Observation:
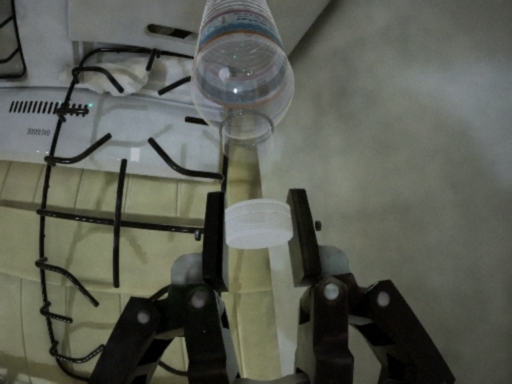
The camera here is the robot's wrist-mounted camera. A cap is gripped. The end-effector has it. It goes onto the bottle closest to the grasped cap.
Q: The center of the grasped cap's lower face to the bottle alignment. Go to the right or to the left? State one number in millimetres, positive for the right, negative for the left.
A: -0.8
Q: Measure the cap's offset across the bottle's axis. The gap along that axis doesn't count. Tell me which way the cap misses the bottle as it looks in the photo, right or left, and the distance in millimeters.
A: Right, 0.8 millimeters
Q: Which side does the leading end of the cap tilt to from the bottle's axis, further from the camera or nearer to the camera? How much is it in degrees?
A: Further, 4°
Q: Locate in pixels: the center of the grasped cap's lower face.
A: [256, 213]
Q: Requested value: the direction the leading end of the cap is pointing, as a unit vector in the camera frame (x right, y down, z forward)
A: [-0.10, -0.89, 0.45]
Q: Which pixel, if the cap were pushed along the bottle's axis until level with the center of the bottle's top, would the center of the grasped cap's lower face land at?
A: [248, 131]
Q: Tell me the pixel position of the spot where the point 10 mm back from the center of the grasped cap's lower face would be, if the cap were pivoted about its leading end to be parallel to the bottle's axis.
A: [258, 236]
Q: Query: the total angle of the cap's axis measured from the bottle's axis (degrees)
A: 4°
